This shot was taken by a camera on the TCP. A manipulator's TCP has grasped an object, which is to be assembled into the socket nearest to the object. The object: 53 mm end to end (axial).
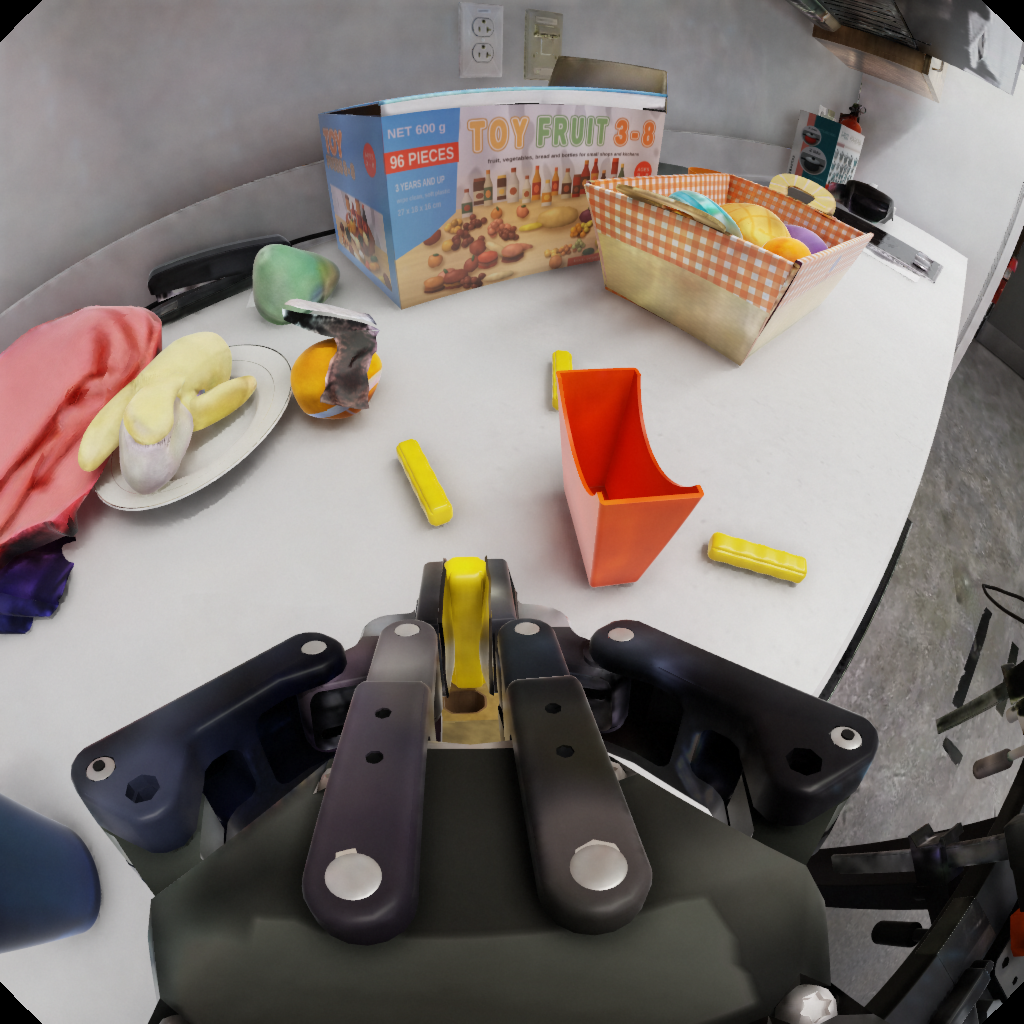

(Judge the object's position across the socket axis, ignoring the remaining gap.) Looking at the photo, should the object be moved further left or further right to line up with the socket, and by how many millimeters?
Further left, 2 mm
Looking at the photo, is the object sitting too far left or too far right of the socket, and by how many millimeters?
Too far right, 2 mm
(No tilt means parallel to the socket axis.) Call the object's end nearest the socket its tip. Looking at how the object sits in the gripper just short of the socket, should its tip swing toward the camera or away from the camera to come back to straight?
Its tip should swing 18° toward the camera.
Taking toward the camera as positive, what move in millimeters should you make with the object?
9 mm
